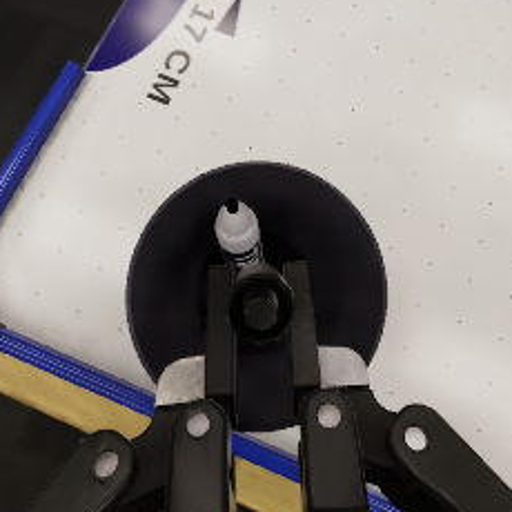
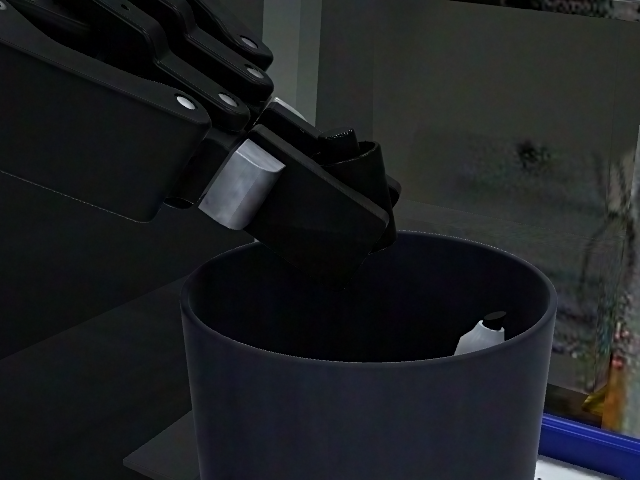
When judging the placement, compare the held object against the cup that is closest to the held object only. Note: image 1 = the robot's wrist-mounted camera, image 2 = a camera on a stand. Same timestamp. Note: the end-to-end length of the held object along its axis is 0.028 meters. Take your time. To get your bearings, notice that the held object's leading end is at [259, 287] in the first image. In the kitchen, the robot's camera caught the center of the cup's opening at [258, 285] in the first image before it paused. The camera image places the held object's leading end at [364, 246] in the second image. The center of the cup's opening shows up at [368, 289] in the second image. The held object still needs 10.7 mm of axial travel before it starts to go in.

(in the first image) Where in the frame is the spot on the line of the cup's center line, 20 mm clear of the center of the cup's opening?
[260, 284]
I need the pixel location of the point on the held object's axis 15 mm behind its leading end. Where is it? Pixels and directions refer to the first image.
[260, 300]
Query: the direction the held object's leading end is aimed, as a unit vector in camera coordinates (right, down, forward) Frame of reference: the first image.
[-0.06, 0.03, 1.00]
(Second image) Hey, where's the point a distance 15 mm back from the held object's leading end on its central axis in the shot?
[349, 185]
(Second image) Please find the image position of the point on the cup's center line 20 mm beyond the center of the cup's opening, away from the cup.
[368, 208]
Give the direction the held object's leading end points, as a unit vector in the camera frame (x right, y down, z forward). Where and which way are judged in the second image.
[0.25, 0.93, 0.27]
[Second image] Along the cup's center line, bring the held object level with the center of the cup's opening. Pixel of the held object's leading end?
[364, 288]
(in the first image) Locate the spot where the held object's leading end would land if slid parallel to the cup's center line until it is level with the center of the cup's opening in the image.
[258, 288]
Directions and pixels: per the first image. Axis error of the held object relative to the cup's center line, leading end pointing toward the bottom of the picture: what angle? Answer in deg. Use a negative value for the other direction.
-15
